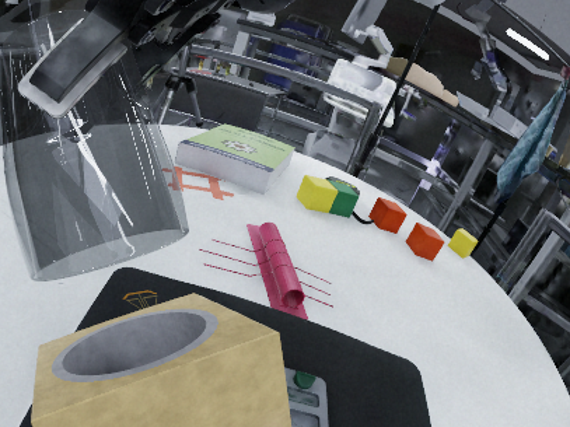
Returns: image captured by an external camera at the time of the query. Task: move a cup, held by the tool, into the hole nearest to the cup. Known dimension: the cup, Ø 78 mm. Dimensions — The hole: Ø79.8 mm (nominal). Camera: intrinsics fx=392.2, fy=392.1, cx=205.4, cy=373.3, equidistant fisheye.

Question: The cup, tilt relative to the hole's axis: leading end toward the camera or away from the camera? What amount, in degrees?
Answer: away, 4 degrees
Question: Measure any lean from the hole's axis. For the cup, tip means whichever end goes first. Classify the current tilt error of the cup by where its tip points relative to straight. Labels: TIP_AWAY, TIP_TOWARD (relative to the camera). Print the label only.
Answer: TIP_AWAY
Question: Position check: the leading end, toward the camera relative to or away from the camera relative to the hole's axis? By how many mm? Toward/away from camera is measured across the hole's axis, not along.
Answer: Hard to tell from this view: somewhere between 19.0 mm toward and 8.0 mm toward. A closer look or another angle would help.
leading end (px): (109, 251)
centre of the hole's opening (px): (132, 339)
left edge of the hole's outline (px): (62, 361)
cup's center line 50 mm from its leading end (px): (81, 149)
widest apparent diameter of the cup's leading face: 167 px
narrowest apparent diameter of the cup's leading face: 25 px
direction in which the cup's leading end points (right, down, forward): [0.20, 0.85, 0.49]
